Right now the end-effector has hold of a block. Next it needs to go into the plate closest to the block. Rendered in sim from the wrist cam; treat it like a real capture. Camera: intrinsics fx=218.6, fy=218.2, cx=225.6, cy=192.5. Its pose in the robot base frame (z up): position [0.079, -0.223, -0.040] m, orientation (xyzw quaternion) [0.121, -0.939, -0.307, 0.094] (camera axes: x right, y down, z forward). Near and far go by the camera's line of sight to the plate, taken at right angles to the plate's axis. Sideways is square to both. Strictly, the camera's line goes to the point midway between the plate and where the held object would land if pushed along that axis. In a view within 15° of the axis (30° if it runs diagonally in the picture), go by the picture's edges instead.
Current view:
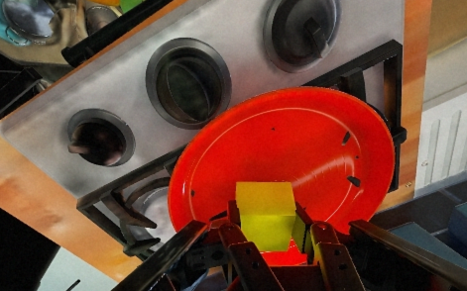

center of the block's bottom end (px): (260, 202)
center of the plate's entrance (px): (280, 206)
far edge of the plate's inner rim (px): (302, 262)
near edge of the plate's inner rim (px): (242, 105)
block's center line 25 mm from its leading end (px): (265, 225)
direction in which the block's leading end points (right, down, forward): [0.00, -0.62, 0.79]
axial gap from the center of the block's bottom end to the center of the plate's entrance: 0.0030 m
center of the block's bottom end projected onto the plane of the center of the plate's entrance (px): (259, 199)

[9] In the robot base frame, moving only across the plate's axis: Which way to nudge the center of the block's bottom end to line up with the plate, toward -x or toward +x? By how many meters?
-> -x, 0.0204 m

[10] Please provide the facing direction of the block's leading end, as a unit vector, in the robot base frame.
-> [-0.09, -0.05, -0.99]

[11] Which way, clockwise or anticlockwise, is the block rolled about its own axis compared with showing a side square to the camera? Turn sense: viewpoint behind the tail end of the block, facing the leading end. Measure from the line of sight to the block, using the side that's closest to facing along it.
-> clockwise

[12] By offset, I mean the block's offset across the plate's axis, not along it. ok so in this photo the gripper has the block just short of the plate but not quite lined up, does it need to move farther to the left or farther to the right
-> farther to the right

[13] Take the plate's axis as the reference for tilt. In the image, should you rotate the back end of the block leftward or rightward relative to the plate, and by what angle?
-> Rightward, 6°

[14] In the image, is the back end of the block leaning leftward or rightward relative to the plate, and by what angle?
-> Leftward, 6°

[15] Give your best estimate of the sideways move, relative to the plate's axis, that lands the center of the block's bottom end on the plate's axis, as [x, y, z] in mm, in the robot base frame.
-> [-20.4, 3.3, 0.0]

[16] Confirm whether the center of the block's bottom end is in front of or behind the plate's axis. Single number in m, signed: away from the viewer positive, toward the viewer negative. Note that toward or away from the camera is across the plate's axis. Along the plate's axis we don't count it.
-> -0.0157

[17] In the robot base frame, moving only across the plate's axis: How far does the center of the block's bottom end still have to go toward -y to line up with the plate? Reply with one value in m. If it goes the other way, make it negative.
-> -0.0033
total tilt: 6°
